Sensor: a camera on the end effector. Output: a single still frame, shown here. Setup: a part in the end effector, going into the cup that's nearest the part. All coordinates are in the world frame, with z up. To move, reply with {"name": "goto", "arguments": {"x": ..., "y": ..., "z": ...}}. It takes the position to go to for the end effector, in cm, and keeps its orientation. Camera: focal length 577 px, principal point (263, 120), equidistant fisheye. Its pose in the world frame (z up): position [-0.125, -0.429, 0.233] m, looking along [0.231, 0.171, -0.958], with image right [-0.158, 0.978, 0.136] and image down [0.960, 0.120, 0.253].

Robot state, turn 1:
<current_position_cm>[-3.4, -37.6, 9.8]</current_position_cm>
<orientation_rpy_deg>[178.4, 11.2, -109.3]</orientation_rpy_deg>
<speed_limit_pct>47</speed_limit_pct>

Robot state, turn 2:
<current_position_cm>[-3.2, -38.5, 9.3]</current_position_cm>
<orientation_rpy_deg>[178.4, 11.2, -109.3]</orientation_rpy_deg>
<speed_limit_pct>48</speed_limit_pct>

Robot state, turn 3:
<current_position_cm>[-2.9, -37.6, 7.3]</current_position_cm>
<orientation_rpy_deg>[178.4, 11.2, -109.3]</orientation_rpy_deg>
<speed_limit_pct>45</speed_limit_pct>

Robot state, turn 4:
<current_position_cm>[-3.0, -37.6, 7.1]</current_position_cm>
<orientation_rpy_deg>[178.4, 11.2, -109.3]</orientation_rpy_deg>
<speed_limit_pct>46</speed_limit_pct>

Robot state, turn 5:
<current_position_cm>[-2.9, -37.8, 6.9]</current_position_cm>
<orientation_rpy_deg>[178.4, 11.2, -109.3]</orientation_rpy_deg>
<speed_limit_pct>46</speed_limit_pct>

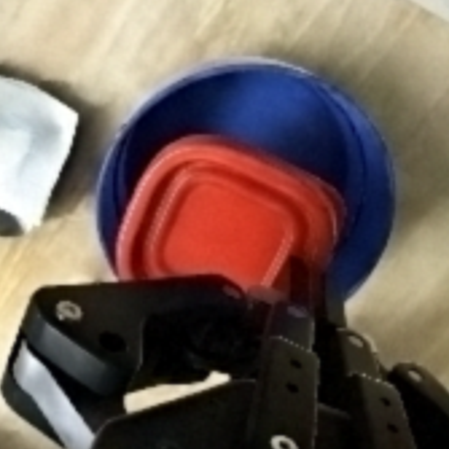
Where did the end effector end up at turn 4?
[-3.0, -37.6, 7.1]
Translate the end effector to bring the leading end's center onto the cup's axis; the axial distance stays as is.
{"name": "goto", "arguments": {"x": -3.4, "y": -37.1, "z": 6.9}}
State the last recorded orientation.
[178.4, 11.2, -109.3]
